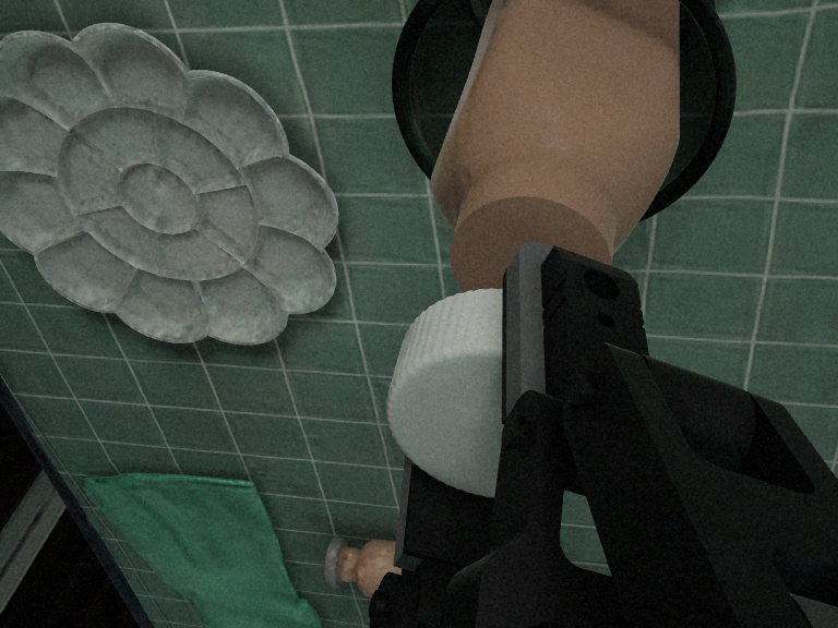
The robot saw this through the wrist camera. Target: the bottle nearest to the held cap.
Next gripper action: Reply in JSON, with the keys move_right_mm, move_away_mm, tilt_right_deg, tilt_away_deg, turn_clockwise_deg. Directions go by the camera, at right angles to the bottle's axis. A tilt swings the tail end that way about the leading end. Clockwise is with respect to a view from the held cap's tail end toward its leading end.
{"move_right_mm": 0.5, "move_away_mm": -2.1, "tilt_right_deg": -1, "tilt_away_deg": 1, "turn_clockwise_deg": 0}
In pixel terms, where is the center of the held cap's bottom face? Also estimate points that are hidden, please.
(506,370)
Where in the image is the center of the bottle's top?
(529,264)
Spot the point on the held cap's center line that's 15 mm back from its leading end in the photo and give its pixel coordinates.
(495,428)
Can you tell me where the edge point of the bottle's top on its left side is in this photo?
(448,249)
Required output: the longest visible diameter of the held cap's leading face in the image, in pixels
216 px
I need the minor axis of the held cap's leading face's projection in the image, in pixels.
151 px
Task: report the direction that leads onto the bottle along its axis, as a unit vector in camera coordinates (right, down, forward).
[0.21, -0.67, 0.71]
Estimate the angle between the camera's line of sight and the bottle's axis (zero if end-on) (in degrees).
39 degrees
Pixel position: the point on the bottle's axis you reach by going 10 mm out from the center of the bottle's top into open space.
(523,294)
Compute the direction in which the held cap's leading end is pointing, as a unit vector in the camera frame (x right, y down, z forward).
[0.20, -0.65, 0.73]
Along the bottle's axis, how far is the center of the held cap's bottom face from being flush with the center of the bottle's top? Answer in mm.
30.0 mm
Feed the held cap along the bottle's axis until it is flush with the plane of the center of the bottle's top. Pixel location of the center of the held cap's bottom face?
(525,271)
